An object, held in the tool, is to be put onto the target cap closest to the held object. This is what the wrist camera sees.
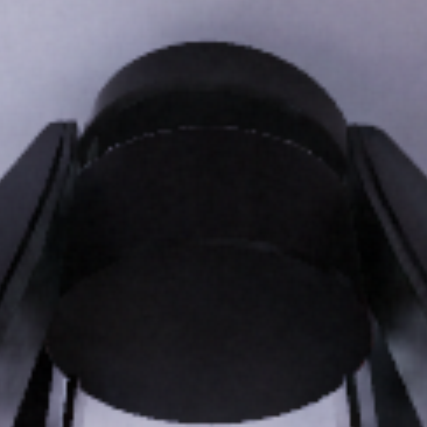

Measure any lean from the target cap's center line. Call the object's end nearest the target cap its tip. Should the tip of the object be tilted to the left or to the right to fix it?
The tip should be tilted to the right.
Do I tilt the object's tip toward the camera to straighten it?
No.
